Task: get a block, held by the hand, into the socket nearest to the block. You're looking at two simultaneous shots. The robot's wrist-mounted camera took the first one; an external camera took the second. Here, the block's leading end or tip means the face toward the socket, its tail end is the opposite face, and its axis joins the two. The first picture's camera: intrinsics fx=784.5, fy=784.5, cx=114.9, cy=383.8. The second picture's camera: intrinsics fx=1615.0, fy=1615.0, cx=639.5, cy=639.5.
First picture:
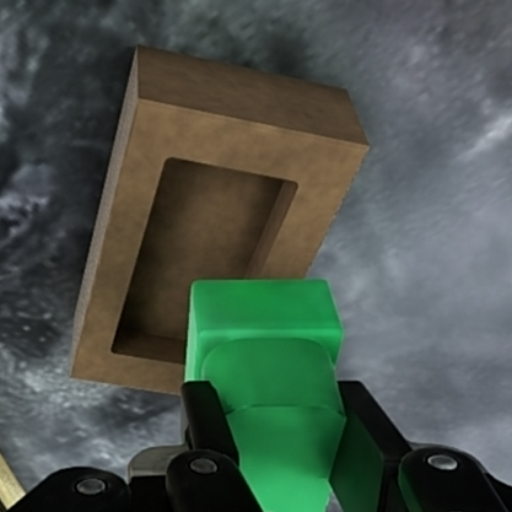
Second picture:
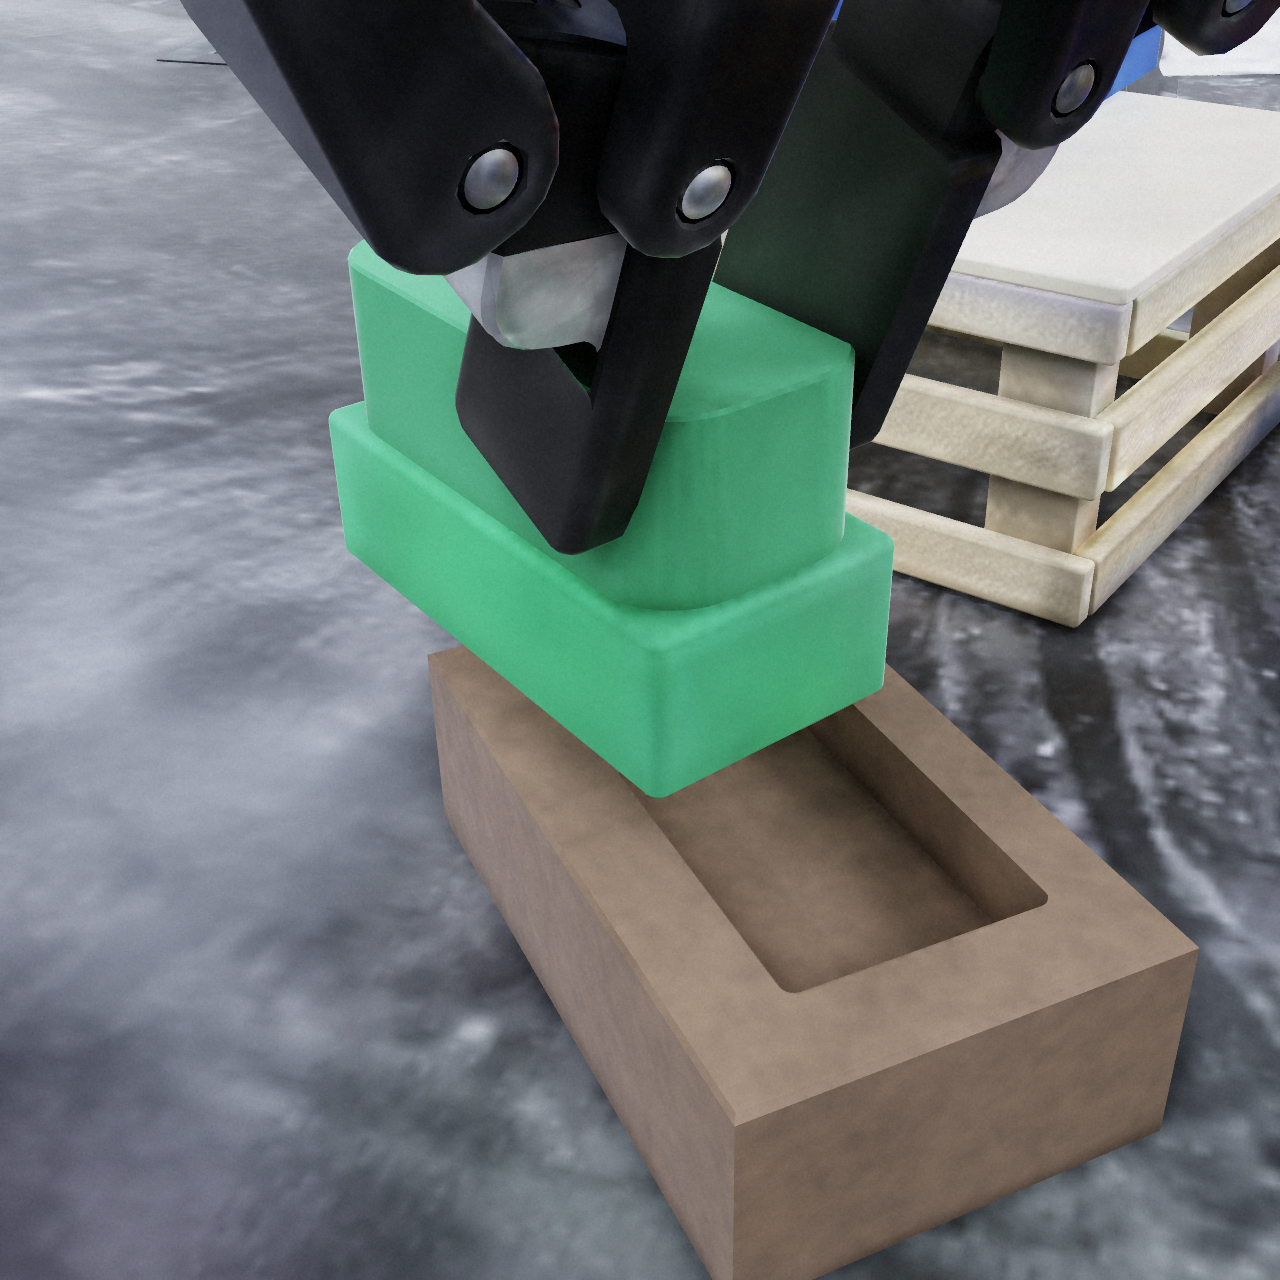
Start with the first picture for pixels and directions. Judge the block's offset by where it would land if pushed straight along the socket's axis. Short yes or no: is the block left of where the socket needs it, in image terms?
No

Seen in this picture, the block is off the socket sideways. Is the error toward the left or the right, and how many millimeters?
Toward the right, 9.8 mm

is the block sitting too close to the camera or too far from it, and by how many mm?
too far from the camera, 19.1 mm

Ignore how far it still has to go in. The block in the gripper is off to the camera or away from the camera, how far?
Away from the camera, 19.1 mm.

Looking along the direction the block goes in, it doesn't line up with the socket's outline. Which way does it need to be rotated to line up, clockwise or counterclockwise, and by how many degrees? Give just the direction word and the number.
clockwise 13
